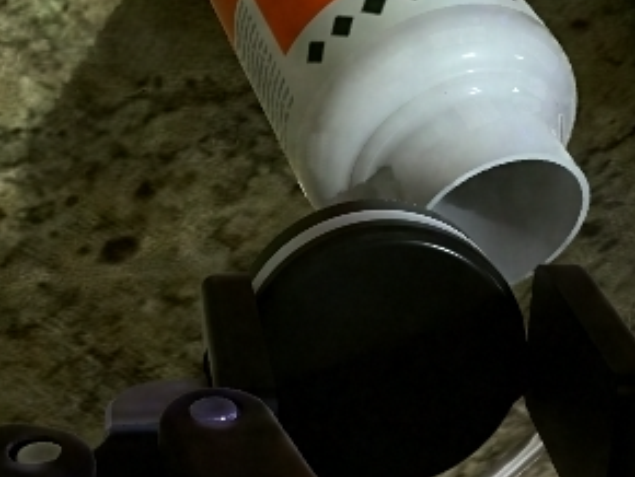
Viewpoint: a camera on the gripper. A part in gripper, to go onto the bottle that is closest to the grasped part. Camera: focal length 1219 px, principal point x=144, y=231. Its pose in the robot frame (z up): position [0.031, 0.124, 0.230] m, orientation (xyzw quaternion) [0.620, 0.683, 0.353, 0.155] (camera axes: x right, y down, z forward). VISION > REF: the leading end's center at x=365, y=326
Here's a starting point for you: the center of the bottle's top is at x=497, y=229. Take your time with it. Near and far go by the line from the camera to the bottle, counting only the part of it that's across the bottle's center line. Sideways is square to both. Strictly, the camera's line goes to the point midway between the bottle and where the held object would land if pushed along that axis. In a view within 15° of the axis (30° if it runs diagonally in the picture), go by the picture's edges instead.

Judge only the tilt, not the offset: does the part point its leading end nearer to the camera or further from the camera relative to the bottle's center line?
Further
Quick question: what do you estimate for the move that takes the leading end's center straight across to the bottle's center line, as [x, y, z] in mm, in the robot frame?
[-4.5, 28.4, 0.0]
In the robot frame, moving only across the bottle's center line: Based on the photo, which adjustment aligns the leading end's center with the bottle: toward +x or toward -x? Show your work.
Move to the right ≈ 24.9 mm, along [-0.63, 0.77, 0.00]
Move further from the camera ≈ 14.5 mm, along [0.77, 0.63, 0.00]
x: 24.9 × -0.63 + 14.5 × 0.77 = -4.5 mm
Final answer: -x
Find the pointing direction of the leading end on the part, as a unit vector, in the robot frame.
[0.38, 0.25, -0.89]
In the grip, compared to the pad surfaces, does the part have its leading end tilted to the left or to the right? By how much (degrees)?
Left, 1 deg
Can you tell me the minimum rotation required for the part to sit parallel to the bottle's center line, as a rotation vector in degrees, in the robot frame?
[-15, 23, 0]
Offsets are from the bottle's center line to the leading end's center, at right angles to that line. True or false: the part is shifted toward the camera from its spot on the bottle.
True
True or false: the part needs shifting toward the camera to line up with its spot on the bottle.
False
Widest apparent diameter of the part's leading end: 273 px
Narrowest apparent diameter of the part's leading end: 244 px
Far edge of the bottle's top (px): x=522, y=281
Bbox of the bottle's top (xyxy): [404, 154, 590, 297]
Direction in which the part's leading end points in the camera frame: [-0.03, -0.32, 0.95]
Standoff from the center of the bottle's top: 15.8 mm
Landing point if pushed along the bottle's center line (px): x=329, y=253
